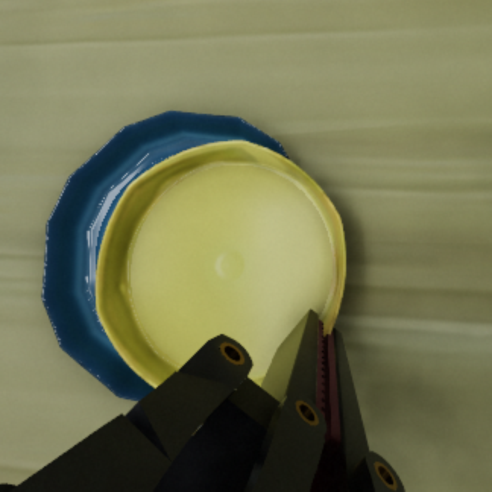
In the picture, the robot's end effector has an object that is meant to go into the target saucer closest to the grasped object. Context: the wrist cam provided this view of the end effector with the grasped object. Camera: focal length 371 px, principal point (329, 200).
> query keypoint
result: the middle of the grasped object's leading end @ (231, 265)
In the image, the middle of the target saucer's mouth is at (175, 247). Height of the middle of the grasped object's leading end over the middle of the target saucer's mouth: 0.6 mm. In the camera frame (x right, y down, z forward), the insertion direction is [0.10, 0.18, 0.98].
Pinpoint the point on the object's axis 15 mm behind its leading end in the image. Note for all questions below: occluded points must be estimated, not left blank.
(218, 264)

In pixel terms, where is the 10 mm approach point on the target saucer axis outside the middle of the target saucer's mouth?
(164, 245)

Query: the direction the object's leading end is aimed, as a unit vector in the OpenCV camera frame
[0.10, 0.18, 0.98]

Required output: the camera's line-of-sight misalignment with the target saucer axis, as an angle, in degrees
28 degrees

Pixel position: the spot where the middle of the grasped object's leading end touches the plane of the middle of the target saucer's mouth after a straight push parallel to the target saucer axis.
(231, 265)

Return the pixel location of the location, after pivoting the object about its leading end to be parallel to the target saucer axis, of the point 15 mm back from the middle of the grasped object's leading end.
(218, 264)

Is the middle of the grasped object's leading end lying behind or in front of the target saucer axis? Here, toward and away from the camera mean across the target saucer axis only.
In front

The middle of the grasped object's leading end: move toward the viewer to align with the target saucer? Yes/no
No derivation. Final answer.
No

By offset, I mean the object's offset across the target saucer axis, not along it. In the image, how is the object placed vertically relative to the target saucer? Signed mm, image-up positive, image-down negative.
-6 mm

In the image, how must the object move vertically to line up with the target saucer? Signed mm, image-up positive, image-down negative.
+6 mm

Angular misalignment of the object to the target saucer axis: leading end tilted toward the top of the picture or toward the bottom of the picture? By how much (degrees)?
0 degrees
